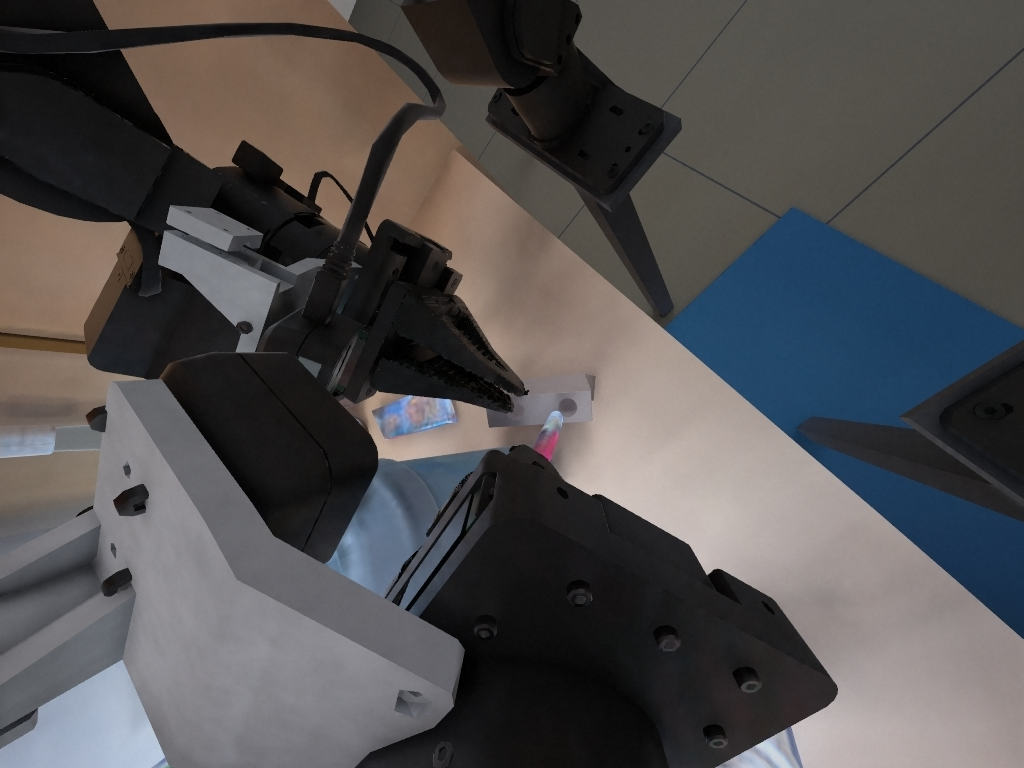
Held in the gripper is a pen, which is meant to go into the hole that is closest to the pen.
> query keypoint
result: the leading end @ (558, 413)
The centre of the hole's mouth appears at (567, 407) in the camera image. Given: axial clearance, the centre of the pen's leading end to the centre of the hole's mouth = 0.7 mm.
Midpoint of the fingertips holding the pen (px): (525, 461)
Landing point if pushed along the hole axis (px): (558, 413)
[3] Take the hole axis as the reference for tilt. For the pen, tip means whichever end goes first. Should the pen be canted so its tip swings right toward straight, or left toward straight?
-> Left
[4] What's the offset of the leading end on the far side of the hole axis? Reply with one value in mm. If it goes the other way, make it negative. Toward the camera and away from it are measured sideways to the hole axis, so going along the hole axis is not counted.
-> +3.7
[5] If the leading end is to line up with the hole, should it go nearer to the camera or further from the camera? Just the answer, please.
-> Nearer
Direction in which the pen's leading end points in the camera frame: [0.26, -0.21, 0.94]
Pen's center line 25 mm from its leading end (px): (553, 424)
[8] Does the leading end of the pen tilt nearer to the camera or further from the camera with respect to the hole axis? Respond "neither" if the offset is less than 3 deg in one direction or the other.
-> Further
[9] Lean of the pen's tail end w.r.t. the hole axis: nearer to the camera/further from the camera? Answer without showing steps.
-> Nearer
